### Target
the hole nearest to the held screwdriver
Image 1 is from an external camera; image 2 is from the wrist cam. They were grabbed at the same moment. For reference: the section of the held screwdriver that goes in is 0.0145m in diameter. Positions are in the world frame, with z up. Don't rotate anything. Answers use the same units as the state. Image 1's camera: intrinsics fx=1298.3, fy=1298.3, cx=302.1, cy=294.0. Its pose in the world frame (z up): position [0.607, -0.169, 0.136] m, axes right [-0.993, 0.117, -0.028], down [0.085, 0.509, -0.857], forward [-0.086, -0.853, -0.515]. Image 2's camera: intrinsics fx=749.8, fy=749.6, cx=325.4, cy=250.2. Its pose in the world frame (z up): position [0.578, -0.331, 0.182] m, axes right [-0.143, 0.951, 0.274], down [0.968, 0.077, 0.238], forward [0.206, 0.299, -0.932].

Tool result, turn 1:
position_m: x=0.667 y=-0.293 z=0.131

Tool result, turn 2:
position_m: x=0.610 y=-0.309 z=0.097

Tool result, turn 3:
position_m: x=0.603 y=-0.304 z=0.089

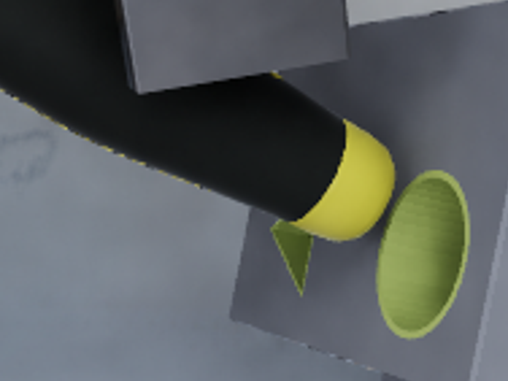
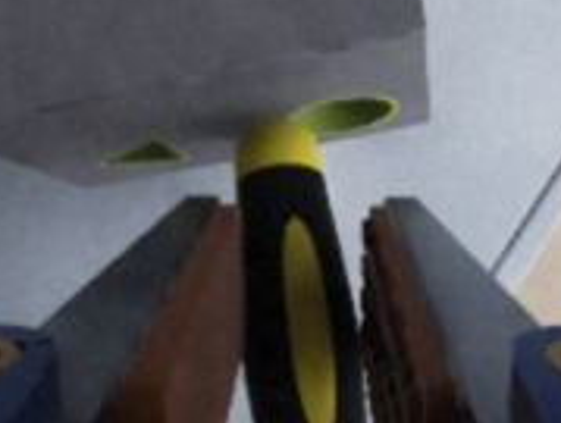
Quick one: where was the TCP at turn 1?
x=0.667 y=-0.293 z=0.131

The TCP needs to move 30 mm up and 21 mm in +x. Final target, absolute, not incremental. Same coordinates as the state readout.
x=0.624 y=-0.304 z=0.119
